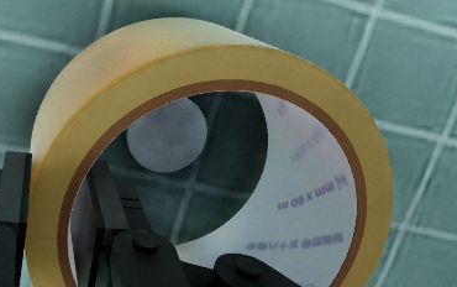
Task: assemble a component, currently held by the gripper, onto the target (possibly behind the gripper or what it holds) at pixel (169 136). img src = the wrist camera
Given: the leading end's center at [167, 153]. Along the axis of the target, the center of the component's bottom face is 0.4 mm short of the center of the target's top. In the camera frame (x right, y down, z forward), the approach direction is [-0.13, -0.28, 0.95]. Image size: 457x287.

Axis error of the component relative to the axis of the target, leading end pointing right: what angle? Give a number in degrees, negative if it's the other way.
+0.3
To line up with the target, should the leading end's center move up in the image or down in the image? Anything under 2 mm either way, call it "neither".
Up
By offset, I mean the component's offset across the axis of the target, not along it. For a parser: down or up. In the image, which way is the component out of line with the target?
down
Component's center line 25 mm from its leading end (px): [185, 184]
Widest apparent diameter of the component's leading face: 271 px
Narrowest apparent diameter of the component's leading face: 246 px
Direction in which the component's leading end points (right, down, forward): [-0.12, -0.29, 0.95]
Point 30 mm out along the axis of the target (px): [193, 170]
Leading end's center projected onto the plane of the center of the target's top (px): [166, 153]
